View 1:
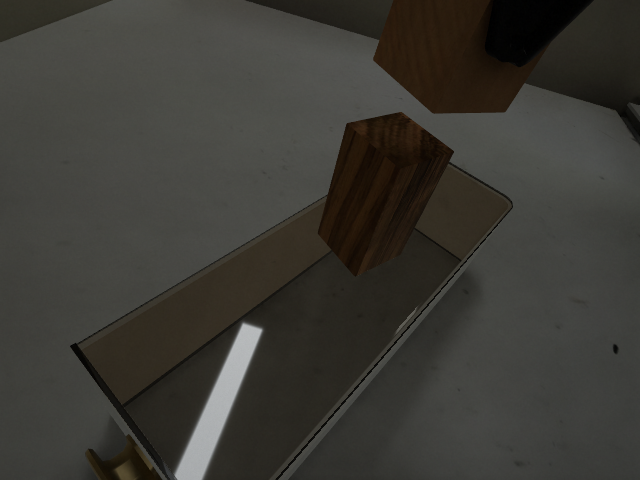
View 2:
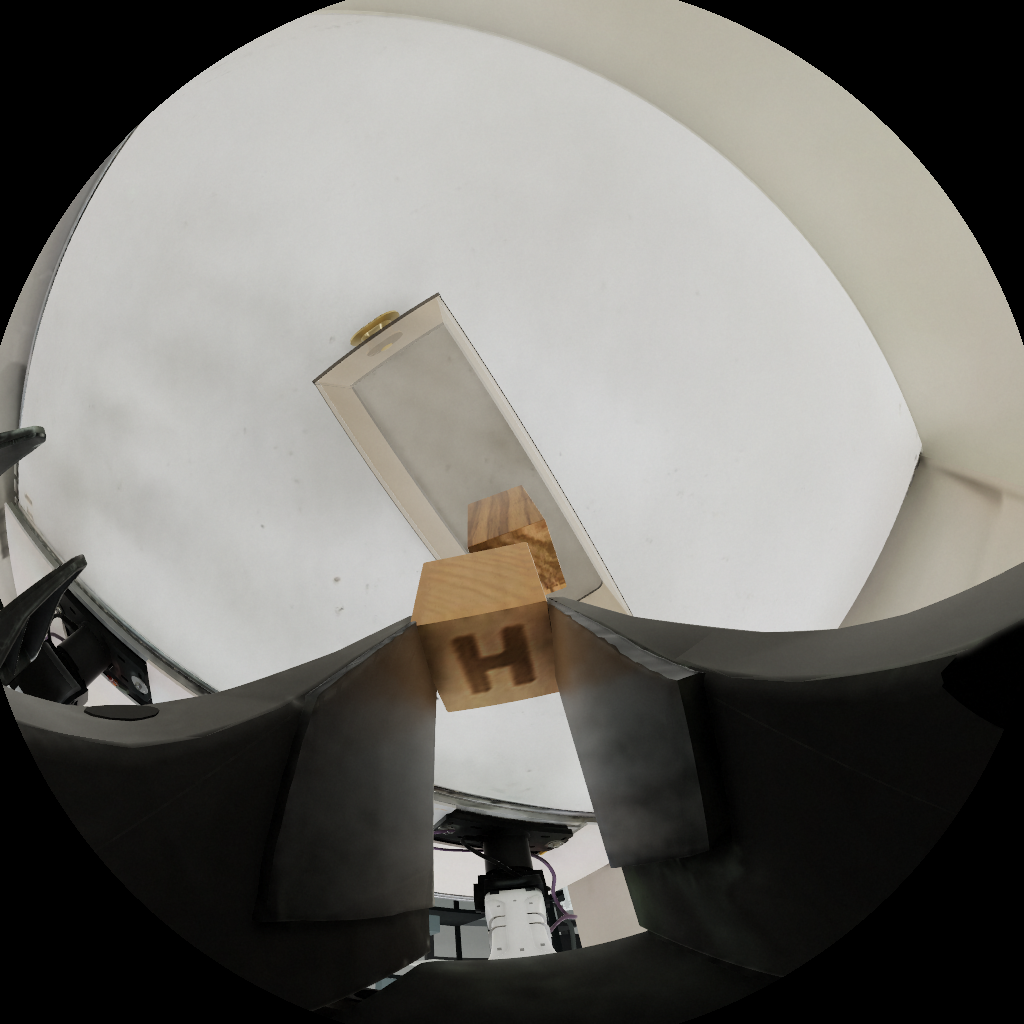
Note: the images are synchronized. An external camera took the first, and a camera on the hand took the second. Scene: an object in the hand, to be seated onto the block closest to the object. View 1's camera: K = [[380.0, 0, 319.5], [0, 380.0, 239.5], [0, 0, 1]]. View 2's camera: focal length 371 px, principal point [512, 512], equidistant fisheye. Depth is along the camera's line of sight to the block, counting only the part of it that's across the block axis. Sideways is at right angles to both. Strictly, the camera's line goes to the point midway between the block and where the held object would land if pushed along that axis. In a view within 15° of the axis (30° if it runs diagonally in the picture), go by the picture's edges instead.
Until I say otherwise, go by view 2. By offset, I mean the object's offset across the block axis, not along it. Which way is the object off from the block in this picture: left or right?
left
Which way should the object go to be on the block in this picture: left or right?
right
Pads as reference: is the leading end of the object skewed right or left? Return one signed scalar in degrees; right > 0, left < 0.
0
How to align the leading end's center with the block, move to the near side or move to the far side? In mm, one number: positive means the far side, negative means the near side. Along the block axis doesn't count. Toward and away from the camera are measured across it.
6.0
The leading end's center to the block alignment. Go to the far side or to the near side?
Far side
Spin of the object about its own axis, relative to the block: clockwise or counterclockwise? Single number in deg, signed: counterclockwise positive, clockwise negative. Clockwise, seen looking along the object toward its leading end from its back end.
-8
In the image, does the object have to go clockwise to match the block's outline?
No.
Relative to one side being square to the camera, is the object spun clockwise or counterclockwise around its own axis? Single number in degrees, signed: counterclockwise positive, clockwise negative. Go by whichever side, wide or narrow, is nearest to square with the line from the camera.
8
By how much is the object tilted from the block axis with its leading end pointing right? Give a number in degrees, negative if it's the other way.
1
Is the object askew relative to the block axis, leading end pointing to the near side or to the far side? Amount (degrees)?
Near side, 4°
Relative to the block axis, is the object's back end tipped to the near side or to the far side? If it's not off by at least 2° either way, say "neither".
Far side
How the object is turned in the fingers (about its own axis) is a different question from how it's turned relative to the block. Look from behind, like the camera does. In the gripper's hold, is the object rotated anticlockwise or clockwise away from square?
It's rotated anticlockwise by 6 degrees.
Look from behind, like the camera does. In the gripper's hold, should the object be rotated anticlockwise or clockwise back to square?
It should be rotated clockwise by 6 degrees.
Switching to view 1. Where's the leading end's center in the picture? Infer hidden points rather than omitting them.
[438, 86]
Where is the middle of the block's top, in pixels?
[400, 136]
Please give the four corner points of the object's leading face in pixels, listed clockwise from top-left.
[371, 60], [442, 65], [505, 113], [432, 114]
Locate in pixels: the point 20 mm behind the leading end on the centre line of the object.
[475, 11]
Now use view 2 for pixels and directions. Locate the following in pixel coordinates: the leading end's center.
[485, 595]
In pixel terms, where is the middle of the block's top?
[519, 568]
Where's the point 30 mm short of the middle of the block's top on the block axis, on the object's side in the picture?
[532, 611]
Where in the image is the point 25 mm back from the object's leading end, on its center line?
[490, 651]
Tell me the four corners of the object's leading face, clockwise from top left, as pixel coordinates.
[422, 561], [526, 540], [541, 623], [449, 641]
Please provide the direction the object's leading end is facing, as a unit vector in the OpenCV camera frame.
[-0.11, -0.34, 0.93]
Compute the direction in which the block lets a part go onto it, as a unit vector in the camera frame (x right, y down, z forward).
[-0.11, -0.28, 0.95]
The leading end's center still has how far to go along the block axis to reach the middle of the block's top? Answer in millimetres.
25.5 mm
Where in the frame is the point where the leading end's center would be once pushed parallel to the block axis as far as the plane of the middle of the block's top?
[482, 560]
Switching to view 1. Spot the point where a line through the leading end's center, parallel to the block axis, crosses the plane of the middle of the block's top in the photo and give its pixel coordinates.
[407, 159]
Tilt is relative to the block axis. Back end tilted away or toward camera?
away
